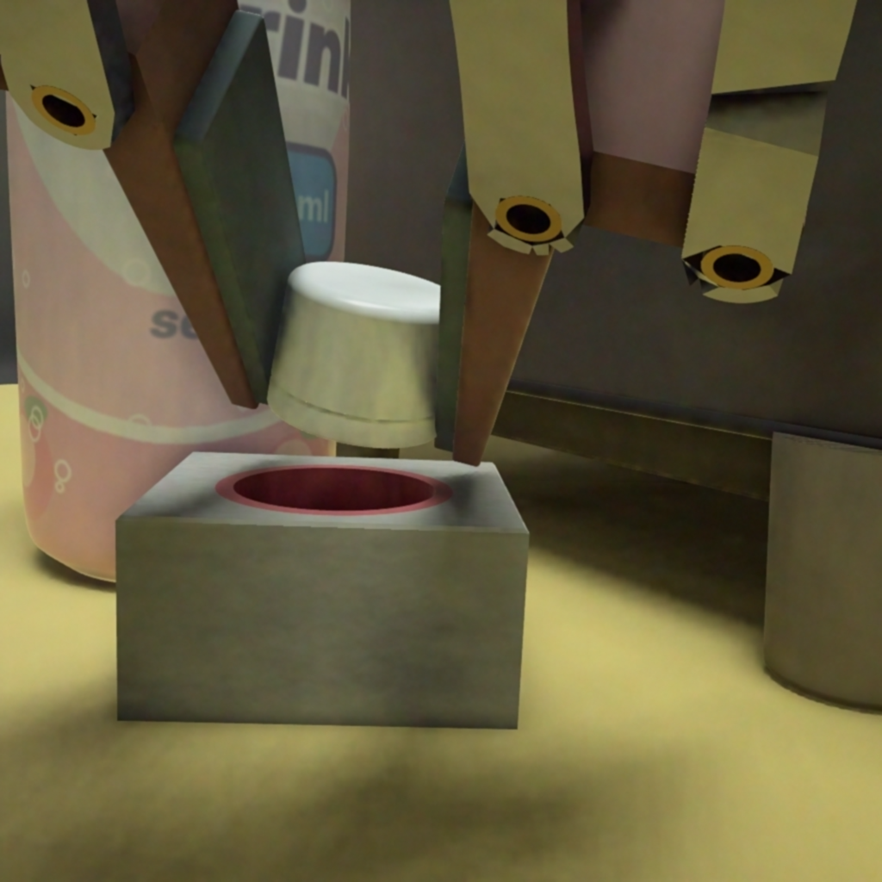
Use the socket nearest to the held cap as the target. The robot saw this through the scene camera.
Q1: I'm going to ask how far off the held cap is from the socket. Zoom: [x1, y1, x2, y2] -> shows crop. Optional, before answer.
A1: [70, 190, 500, 620]
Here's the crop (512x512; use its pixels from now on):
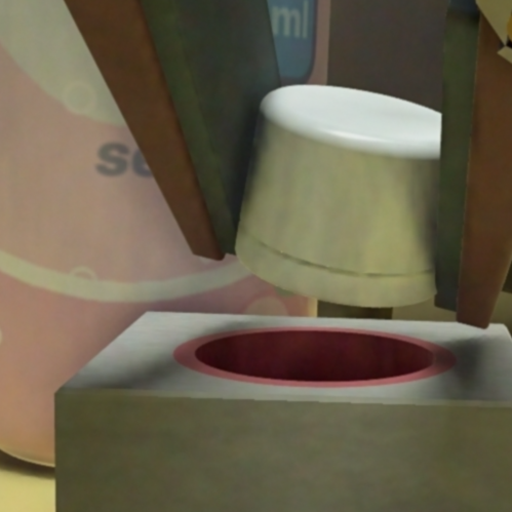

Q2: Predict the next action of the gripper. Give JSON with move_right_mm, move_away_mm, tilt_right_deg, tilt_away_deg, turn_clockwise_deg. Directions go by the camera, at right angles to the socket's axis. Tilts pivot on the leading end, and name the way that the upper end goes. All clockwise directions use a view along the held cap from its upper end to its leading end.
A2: {"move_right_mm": -2.6, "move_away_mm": 0.6, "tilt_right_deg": -8, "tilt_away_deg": 12, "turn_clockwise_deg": 0}
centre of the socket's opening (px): [316, 353]
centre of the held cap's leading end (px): [339, 265]
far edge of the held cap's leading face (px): [342, 232]
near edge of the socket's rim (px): [314, 381]
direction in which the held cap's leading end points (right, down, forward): [-0.20, 0.91, 0.35]
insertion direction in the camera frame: [-0.04, 0.99, 0.16]
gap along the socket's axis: 11.6 mm
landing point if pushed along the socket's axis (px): [336, 355]
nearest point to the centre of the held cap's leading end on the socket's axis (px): [318, 264]
